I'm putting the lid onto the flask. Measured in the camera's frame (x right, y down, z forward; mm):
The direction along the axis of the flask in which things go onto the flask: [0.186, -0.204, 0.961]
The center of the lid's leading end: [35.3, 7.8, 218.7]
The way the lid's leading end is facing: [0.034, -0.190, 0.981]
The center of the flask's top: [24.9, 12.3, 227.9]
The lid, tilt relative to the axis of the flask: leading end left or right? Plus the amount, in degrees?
Left, 9°

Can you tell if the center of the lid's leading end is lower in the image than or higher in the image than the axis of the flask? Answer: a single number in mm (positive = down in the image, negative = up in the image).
-6.4

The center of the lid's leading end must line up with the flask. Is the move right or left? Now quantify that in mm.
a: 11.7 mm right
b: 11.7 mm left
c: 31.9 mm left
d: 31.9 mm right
b

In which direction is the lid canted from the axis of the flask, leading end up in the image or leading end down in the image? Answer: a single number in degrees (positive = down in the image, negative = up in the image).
1
